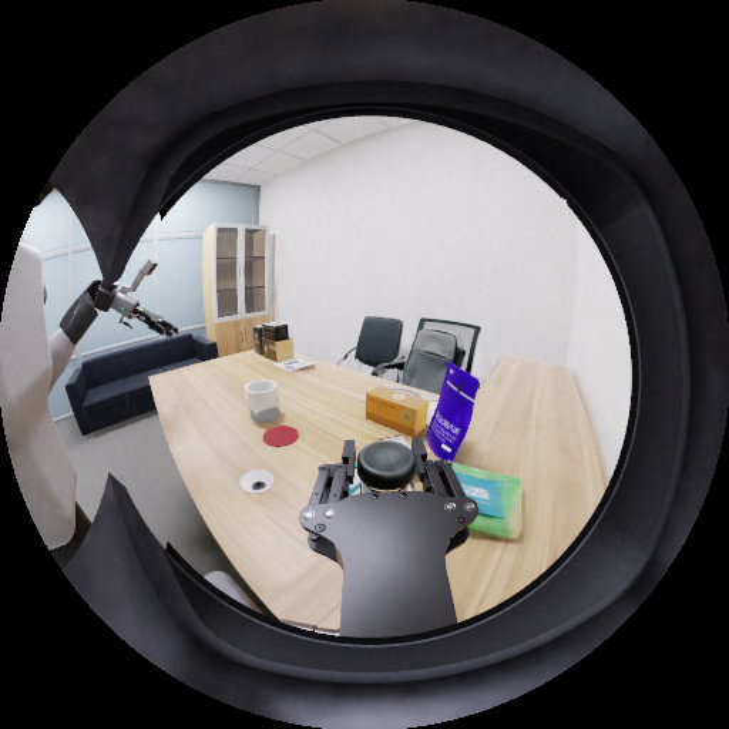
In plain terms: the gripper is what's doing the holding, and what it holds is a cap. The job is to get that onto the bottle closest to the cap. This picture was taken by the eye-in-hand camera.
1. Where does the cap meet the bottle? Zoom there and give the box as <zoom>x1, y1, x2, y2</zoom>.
<zoom>340, 410, 490, 560</zoom>
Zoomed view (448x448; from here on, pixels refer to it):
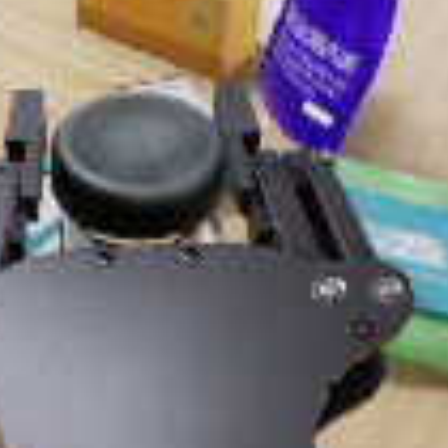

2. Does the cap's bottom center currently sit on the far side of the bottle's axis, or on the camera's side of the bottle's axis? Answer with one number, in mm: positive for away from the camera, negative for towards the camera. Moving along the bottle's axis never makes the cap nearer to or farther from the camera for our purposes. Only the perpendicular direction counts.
-1.5

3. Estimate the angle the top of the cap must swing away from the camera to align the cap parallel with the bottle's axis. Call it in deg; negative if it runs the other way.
2

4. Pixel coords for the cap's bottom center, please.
(137, 178)

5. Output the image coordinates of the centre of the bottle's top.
(136, 199)

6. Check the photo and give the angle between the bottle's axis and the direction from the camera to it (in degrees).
47°

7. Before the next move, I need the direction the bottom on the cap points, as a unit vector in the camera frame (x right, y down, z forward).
[-0.01, 0.94, 0.34]

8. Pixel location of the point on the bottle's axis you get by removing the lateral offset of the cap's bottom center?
(138, 174)

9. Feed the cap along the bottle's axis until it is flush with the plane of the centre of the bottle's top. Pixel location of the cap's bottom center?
(135, 203)
